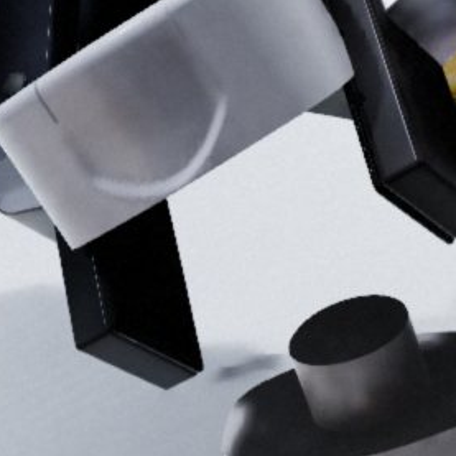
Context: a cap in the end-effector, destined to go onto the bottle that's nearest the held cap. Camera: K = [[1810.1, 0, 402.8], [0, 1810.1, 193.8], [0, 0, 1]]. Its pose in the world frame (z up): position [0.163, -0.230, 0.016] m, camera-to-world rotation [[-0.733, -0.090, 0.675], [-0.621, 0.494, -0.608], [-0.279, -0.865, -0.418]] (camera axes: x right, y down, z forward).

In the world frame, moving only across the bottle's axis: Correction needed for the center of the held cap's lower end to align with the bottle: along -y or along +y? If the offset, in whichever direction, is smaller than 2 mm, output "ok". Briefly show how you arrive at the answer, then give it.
Move right ≈ 9.1 mm, along [-0.61, -0.79, 0.00]
Move farther from the camera ≈ 2.5 mm, along [0.79, -0.61, 0.00]
y: 9.1 × -0.79 + 2.5 × -0.61 = -8.7 mm
Final answer: -y
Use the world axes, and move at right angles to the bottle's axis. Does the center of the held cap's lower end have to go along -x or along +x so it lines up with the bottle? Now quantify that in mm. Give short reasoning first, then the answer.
Move right ≈ 9.1 mm, along [-0.61, -0.79, 0.00]
Move farther from the camera ≈ 2.5 mm, along [0.79, -0.61, 0.00]
x: 9.1 × -0.61 + 2.5 × 0.79 = -3.6 mm
Final answer: 3.6 mm -x
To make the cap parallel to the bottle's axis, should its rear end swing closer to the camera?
yes
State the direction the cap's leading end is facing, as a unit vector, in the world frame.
[-0.36, -0.01, -0.93]
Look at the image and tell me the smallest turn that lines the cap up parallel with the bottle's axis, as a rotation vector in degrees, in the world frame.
[1, -21, 0]
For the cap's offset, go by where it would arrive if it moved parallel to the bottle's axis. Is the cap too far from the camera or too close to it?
Too close to the camera, by 2.5 mm.
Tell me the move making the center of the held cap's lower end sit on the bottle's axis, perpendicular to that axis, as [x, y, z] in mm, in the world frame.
[-3.6, -8.7, 0.0]
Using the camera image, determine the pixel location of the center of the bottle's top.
(347, 329)
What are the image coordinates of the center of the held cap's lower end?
(216, 157)
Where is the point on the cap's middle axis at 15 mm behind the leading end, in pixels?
(154, 63)
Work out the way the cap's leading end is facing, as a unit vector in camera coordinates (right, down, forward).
[0.53, 0.83, 0.15]
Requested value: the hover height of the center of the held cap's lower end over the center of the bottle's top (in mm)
32.6
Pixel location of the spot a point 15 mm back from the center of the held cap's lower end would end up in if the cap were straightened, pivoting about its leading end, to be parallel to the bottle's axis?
(179, 57)
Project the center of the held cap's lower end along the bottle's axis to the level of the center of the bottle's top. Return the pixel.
(290, 358)
